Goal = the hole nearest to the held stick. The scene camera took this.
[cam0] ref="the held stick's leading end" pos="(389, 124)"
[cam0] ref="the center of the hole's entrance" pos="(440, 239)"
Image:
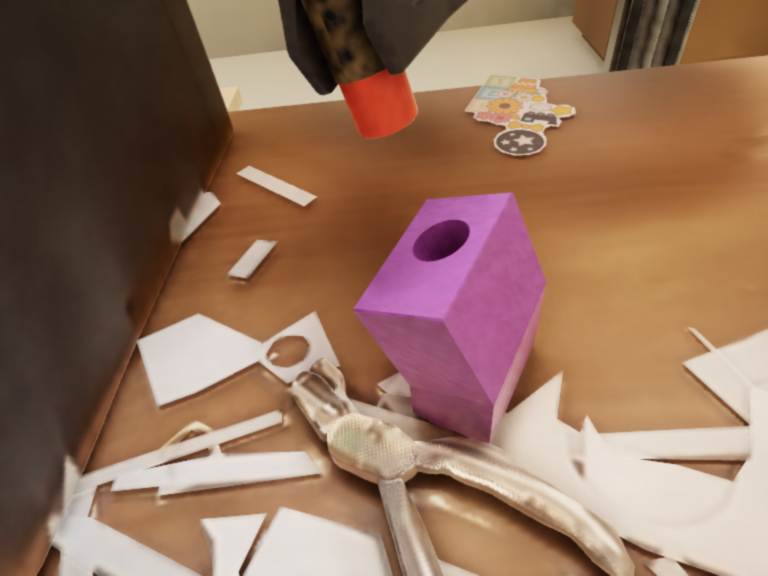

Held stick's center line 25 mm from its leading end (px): (352, 25)
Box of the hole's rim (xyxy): [412, 219, 469, 261]
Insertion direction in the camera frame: [0.45, 0.68, 0.58]
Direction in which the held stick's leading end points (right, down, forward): [0.35, 0.73, 0.59]
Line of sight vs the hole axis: 56°
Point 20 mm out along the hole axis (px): (413, 187)
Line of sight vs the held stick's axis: 71°
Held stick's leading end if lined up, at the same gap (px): (385, 133)
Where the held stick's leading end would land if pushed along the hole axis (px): (442, 229)

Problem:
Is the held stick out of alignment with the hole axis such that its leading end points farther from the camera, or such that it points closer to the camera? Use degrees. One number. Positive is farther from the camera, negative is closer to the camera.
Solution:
0

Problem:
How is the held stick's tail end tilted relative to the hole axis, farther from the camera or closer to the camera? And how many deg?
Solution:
0°

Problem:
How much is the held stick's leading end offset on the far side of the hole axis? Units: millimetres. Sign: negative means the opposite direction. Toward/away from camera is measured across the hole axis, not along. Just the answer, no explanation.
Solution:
4.9

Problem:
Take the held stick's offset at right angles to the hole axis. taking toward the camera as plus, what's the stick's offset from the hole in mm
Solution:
-4.9 mm

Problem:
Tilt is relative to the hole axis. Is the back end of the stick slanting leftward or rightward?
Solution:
It slants rightward.

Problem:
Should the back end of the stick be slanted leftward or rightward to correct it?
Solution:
It should be slanted leftward.
